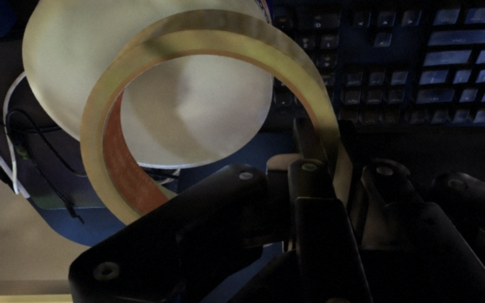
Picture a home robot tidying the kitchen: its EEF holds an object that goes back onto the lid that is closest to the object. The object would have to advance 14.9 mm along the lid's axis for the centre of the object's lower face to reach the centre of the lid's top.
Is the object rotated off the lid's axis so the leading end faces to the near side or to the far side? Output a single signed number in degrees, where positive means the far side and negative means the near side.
16.4
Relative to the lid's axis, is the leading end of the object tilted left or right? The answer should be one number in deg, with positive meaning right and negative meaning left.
3.0
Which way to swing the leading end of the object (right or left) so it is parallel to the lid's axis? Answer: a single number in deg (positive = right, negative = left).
-3.0
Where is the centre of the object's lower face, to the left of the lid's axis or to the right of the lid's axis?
right
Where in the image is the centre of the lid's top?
(148, 96)
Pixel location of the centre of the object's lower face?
(215, 126)
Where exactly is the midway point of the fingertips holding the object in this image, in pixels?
(319, 141)
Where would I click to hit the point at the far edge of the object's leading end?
(191, 212)
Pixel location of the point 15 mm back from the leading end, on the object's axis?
(212, 144)
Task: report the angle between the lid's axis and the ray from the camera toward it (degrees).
42.9
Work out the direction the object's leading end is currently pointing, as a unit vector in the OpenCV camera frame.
[0.03, -0.52, 0.86]
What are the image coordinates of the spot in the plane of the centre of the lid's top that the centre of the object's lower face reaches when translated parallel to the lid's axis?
(218, 101)
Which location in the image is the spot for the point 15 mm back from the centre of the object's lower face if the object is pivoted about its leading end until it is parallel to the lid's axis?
(212, 153)
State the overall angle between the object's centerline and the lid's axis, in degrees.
16.7
